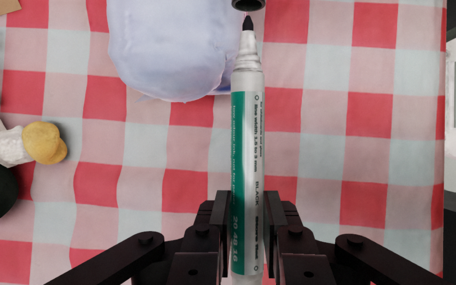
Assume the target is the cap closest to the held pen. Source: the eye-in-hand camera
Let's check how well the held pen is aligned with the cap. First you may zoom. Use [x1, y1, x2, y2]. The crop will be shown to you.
[190, 0, 300, 110]
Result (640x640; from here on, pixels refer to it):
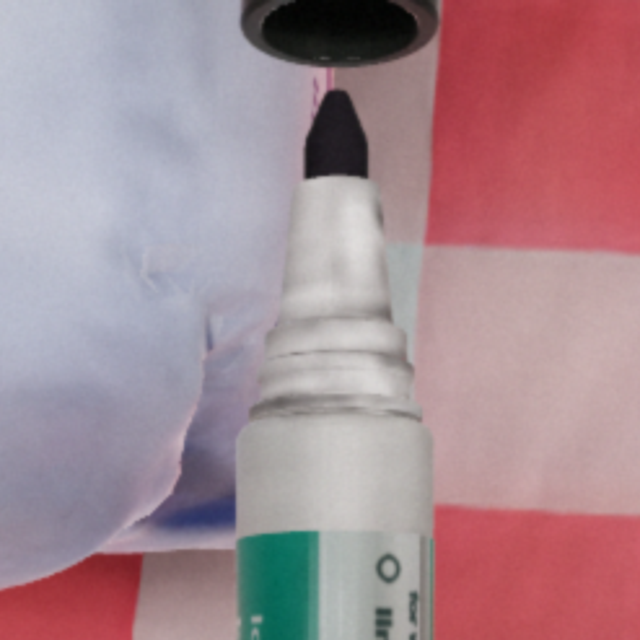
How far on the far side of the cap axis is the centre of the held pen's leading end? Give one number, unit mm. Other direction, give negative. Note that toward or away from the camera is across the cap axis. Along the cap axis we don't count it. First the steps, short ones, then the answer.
Leading end at [336, 91], cap at [339, 29]
Gap along the axis ≈ 6.9 mm
Pushed straight in, it lands at [338, 5]
Its miss has a component of 24.2 px toward the camera
Scale that way ≈ 5.23 px/mm
Offset = 24.2 / 5.23 = 4.6 mm
Answer: -4.6
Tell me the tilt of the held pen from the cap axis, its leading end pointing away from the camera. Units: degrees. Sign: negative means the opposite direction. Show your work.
If it were straight, the held pen would be seen about 69° from end-on
It's seen about 71° from end-on
Its rear end leans 71 - 69 = 2° away from the camera, so its leading end points toward the camera
Answer: -2
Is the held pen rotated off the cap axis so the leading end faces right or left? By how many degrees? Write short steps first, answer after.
Leading end at [336, 91]
30 mm back along its center line: [335, 472]
If it were straight, that would be at [329, 470]
The difference has a component of 5.7 px right
At about 12.59 px/mm, that's 5.7 / 12.59 = 0.5 mm
Its rear end leans asin(0.5 / 30) = 1° that way, so its leading end points left
Answer: 1° left
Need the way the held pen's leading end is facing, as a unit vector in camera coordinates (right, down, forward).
[0.00, -1.00, -0.04]
